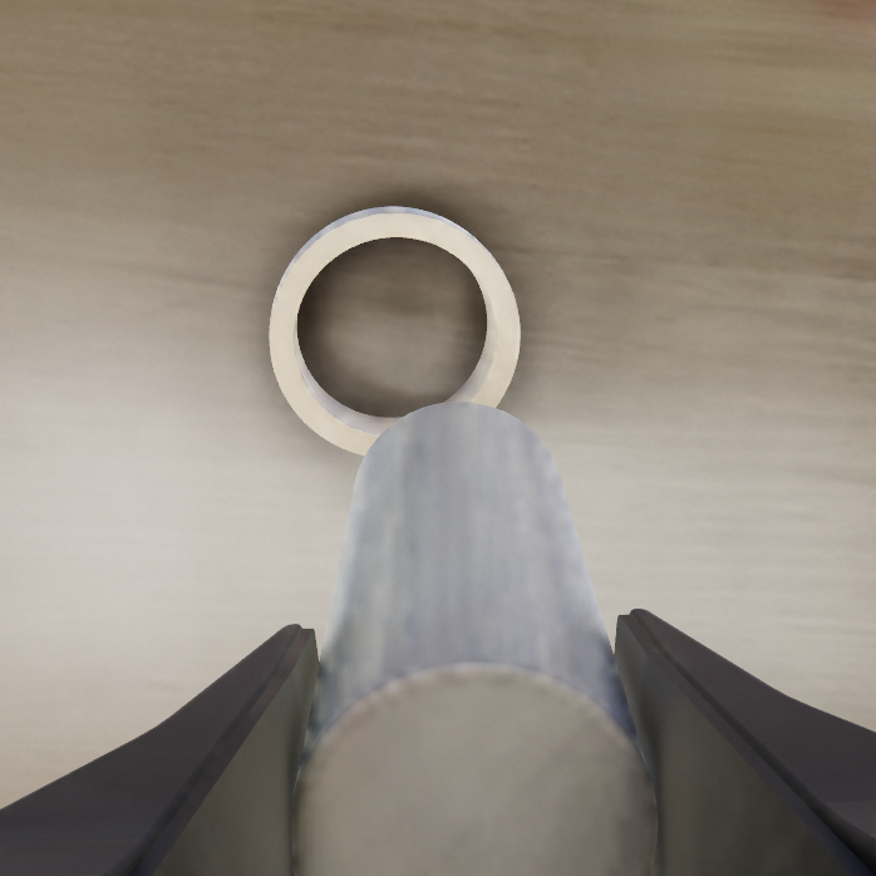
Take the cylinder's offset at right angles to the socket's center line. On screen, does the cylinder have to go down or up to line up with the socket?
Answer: Up
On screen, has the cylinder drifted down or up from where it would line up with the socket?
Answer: Down
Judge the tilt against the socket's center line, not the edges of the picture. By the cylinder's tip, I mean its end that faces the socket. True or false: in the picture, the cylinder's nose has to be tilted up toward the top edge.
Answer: False
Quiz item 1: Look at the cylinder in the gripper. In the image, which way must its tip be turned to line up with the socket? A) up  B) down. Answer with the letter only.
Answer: B
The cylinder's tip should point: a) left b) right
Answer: a
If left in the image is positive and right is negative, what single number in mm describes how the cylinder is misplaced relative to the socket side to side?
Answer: -6.8 mm
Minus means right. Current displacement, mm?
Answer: -6.8 mm
